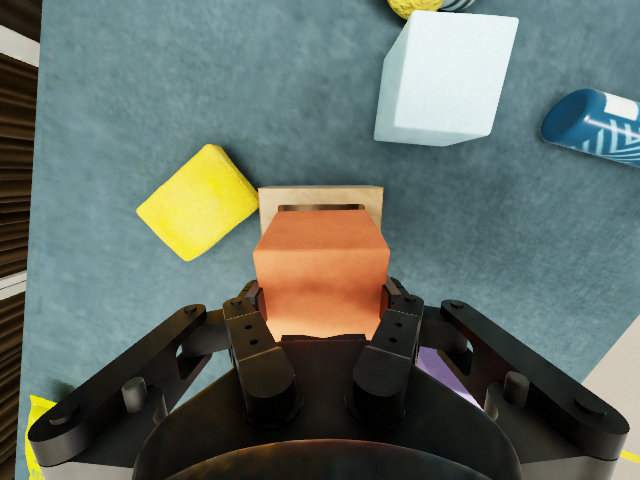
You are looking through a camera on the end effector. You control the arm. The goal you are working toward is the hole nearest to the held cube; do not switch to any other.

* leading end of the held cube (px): (322, 249)
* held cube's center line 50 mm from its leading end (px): (322, 285)
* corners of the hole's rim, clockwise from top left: (277, 204), (365, 204), (361, 283), (281, 284)
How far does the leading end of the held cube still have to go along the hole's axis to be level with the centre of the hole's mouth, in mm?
Hard to tell at this size: about 3 to 25 mm. A closer look would help.
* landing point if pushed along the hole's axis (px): (321, 245)
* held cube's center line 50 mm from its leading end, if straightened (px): (322, 274)
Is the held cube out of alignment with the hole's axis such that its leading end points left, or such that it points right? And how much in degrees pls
0°
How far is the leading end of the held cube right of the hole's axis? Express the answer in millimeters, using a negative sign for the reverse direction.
0
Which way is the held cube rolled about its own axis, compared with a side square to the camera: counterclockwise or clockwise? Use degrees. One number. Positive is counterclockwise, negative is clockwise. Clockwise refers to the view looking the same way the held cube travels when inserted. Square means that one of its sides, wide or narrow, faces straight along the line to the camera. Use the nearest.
0
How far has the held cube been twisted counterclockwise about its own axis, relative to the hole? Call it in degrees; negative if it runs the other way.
1
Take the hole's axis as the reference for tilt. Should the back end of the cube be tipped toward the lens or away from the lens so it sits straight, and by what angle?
Toward the lens, 9°
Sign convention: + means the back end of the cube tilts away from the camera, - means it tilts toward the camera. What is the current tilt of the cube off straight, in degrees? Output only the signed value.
+9
